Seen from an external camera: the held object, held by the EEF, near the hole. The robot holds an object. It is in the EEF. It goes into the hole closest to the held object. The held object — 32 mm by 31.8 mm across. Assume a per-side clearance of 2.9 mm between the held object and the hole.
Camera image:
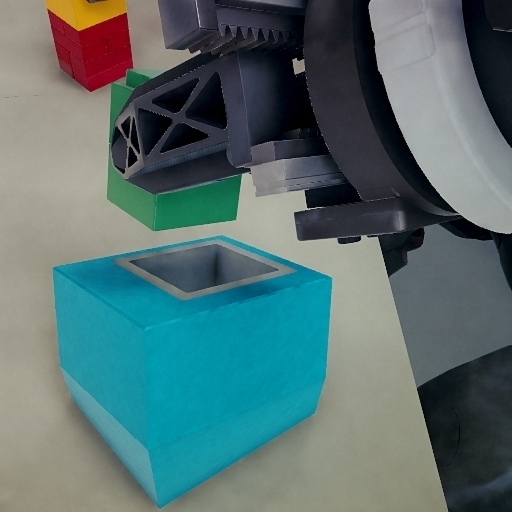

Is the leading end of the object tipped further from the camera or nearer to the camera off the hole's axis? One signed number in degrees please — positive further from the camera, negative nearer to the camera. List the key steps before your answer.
Leading end at [171, 209]
10 mm back along its center line: [173, 180]
If it were straight, that would be at [170, 180]
The difference has a component of 0.6 px nearer to the camera
At about 0.58 px/mm, that's 0.6 / 0.58 = 1.0 mm
Its rear end leans asin(1.0 / 10) = 6° that way, so its leading end points further from the camera
Answer: 6
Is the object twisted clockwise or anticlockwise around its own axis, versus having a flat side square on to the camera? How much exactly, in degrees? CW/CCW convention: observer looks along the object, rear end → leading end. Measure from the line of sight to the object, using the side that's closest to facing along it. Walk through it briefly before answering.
Across its leading end, its midline runs from [128, 214] to [210, 205]
Square to the camera, that would run from [122, 205] to [218, 214]
So it's rolled about 33° anticlockwise
Answer: 33° anticlockwise
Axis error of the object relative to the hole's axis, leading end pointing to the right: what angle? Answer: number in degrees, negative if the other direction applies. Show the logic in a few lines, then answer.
Leading end at [171, 209]
10 mm back along its center line: [173, 180]
If it were straight, that would be at [170, 180]
The difference has a component of 3.0 px to the right
At about 3.07 px/mm, that's 3.0 / 3.07 = 1.0 mm
Its rear end leans asin(1.0 / 10) = 6° that way, so its leading end points to the left
Answer: -6
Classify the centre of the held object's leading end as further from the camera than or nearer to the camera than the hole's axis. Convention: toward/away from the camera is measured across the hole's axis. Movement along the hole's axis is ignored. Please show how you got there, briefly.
Leading end at [171, 209], hole at [203, 265]
Gap along the axis ≈ 19.1 mm
Pushed straight in, it lands at [171, 263]
Its miss has a component of 1.8 px further from the camera
Scale that way ≈ 0.93 px/mm
Offset = 1.8 / 0.93 = 1.9 mm
Answer: Further
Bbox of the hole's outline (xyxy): [127, 243, 280, 293]
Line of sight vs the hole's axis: 71°
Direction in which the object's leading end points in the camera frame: [-0.13, 0.91, 0.38]
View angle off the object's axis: 71°
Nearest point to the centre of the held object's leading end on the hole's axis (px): [203, 211]
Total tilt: 8°
